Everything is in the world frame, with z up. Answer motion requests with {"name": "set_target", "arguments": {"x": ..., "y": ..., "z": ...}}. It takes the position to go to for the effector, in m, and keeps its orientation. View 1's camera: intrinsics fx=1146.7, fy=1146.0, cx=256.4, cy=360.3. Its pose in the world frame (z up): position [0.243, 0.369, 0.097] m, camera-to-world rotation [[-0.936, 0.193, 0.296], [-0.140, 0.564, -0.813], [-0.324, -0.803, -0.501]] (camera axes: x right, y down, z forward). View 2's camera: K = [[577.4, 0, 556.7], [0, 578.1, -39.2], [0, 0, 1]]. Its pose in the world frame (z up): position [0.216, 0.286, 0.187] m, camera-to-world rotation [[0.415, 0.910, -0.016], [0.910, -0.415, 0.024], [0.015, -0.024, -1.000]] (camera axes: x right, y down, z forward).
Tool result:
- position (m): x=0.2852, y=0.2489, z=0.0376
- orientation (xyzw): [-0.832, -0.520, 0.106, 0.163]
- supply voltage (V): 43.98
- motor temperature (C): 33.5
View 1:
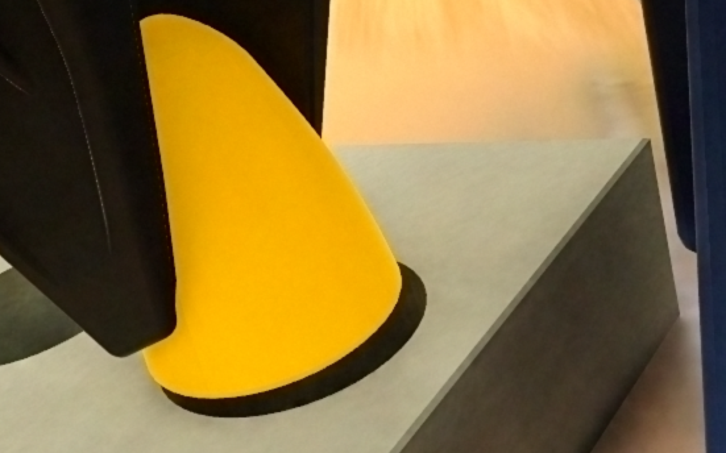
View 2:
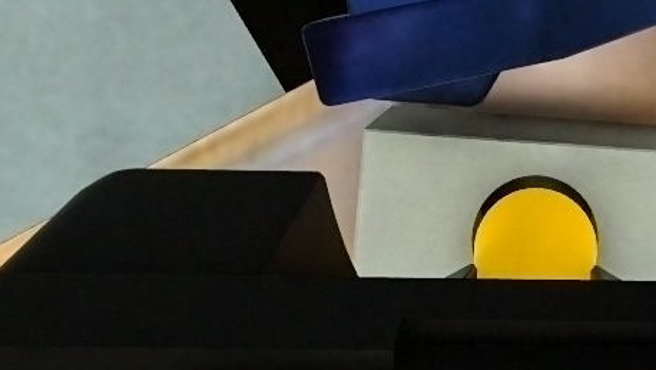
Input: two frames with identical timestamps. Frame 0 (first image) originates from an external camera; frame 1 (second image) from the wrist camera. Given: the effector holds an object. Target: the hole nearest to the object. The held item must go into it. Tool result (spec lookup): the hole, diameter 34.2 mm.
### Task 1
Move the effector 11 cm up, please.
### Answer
{"name": "set_target", "arguments": {"x": 0.2852, "y": 0.2489, "z": 0.1476}}

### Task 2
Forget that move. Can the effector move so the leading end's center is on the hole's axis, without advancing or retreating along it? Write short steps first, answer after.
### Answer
Now at x=0.2852, y=0.2489, z=0.0376
Move by x=-0.0016, y=0.0005, z=0.0000
x: 0.2852 - 0.0016 = 0.2836
y: 0.2489 + 0.0005 = 0.2494
z: 0.0376 + 0.0000 = 0.0376
Final answer: {"name": "set_target", "arguments": {"x": 0.2836, "y": 0.2494, "z": 0.0376}}
